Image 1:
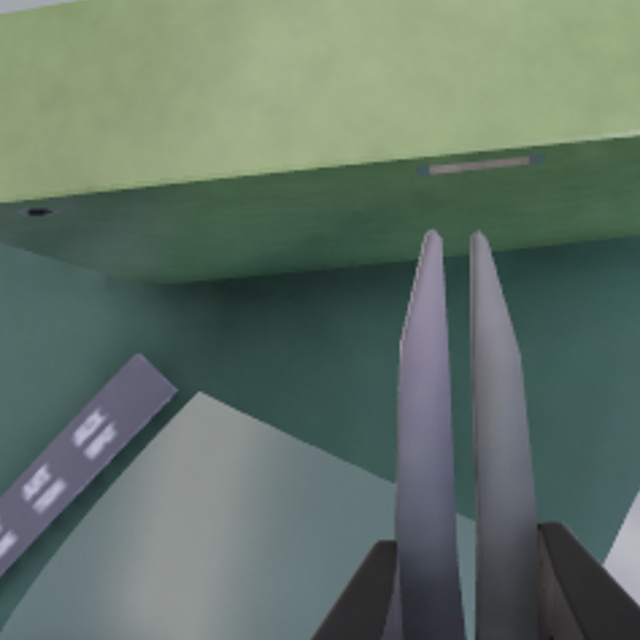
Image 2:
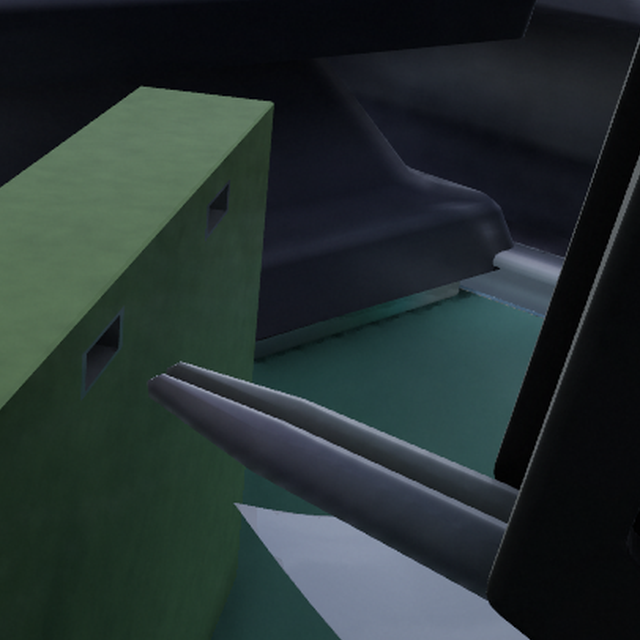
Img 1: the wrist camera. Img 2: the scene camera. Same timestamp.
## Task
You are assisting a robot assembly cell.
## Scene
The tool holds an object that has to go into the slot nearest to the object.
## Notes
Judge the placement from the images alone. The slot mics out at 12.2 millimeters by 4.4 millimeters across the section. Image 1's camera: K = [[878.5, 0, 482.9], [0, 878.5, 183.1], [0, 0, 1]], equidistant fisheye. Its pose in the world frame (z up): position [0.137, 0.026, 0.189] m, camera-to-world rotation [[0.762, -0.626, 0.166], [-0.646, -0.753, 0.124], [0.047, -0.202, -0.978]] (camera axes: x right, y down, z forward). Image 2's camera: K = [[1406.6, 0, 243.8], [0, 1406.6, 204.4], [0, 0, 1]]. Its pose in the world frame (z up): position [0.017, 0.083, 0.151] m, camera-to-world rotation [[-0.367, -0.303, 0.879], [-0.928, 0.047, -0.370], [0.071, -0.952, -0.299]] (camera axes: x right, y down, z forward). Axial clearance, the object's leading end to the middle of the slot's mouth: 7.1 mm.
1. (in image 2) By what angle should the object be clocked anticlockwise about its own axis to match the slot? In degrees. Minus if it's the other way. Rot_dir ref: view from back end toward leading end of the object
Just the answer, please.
6
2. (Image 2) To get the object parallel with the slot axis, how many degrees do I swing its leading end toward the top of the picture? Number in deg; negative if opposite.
-16
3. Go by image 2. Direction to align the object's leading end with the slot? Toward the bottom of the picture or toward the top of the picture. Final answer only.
up
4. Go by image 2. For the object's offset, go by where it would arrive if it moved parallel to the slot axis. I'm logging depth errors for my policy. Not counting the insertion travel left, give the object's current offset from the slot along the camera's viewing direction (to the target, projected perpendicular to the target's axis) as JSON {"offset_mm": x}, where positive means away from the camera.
{"offset_mm": -3.5}
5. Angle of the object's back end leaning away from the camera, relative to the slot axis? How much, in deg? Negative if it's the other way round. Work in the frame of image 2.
3
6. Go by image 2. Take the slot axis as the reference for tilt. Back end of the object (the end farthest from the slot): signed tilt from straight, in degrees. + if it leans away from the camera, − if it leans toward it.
3°
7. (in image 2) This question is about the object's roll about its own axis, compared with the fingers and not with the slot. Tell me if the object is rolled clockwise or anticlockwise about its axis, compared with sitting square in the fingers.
clockwise
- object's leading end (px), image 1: [454, 227]
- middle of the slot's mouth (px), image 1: [481, 165]
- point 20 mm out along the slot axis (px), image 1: [500, 334]
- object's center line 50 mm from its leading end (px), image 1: [468, 602]
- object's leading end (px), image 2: [155, 374]
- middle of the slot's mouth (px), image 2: [103, 351]
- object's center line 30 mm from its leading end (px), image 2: [410, 497]
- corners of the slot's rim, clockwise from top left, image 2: [120, 313], [118, 348], [85, 391], [86, 353]
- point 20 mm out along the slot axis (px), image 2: [279, 378]
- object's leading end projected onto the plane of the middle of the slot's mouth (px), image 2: [92, 364]
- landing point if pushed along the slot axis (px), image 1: [448, 168]
